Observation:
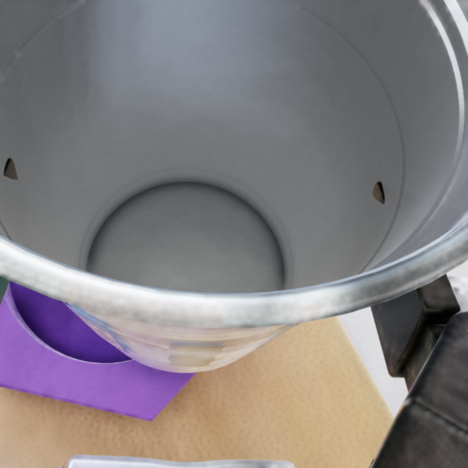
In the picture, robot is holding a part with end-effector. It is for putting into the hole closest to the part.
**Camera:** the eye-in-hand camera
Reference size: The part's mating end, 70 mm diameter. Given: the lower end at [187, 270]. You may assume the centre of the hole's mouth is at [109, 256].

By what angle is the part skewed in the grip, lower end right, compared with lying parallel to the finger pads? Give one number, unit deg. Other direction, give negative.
-1

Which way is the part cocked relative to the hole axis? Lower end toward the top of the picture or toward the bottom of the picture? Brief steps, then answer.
Lower end at [187, 270]
50 mm back along its center line: [193, 204]
If it were straight, that would be at [210, 240]
The difference has a component of 36.1 px toward the top of the picture
At about 3.93 px/mm, that's 36.1 / 3.93 = 9.2 mm
Its upper end leans asin(9.2 / 50) = 11° that way, so its lower end points toward the bottom of the picture
Answer: down

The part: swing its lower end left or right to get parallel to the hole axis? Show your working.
Lower end at [187, 270]
50 mm back along its center line: [193, 204]
If it were straight, that would be at [210, 240]
The difference has a component of 16.8 px left
At about 4.02 px/mm, that's 16.8 / 4.02 = 4.2 mm
Its upper end leans asin(4.2 / 50) = 5° that way, so its lower end points right
Answer: left

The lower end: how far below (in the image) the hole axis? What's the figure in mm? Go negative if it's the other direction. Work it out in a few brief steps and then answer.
Lower end at [187, 270], hole at [109, 256]
Gap along the axis ≈ 9.8 mm
Pushed straight in, it lands at [184, 275]
Its miss has a component of 16.4 px toward the bottom of the picture
Scale that way ≈ 2.86 px/mm
Offset = 16.4 / 2.86 = 5.7 mm
Answer: 5.7
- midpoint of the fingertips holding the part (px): [198, 175]
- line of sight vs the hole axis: 10°
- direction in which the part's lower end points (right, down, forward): [-0.11, 0.39, 0.91]
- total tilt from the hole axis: 12°
